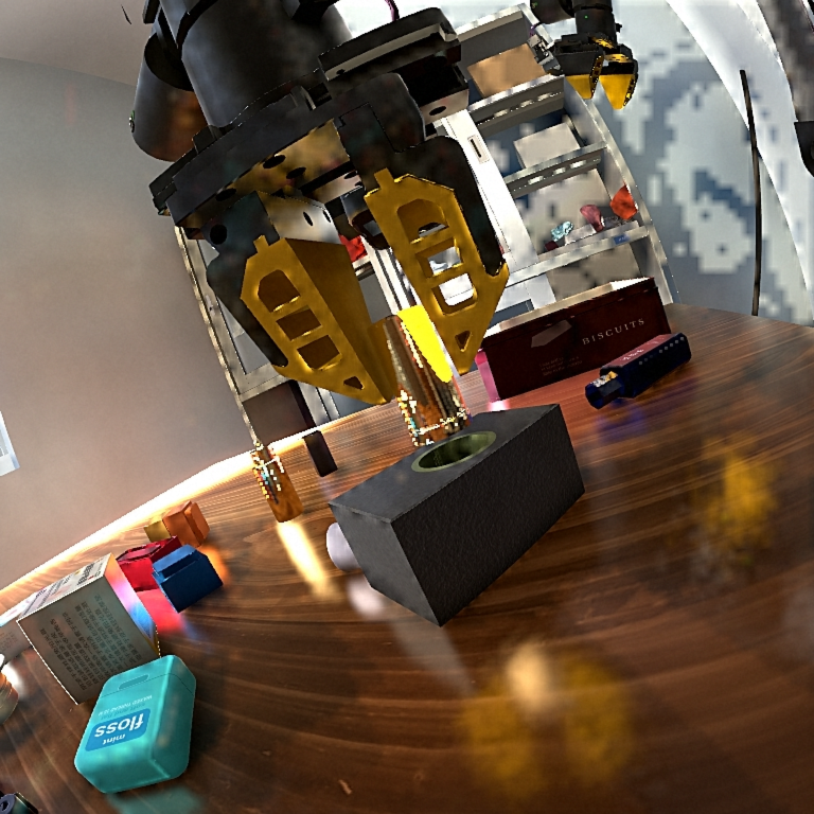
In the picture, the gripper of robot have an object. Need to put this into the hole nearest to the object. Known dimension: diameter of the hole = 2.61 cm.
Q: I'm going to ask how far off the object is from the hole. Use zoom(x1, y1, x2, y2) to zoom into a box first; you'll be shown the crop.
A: zoom(350, 270, 610, 530)
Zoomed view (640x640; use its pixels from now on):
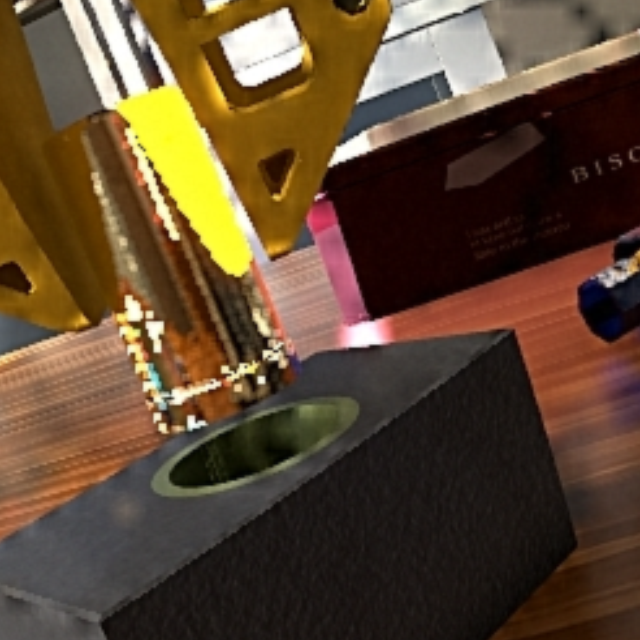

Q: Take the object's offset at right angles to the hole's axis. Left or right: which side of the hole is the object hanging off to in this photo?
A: left

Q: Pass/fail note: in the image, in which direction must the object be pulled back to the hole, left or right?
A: Right

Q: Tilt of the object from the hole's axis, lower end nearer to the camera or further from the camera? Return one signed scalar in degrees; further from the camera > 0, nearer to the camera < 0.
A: -1

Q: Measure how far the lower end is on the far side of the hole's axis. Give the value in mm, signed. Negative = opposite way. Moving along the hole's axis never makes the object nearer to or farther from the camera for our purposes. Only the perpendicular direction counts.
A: -3

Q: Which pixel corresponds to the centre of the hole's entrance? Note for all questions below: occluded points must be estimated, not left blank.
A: (254, 444)

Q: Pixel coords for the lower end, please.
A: (229, 398)

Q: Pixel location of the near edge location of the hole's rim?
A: (265, 470)

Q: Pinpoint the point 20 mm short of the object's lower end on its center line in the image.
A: (173, 261)

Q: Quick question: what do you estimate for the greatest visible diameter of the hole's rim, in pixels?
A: 186

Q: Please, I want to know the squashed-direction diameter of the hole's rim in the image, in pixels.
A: 51

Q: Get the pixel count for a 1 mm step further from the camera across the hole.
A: 2.0

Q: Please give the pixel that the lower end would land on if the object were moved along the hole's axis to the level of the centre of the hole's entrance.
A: (251, 452)

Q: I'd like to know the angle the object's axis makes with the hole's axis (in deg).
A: 1
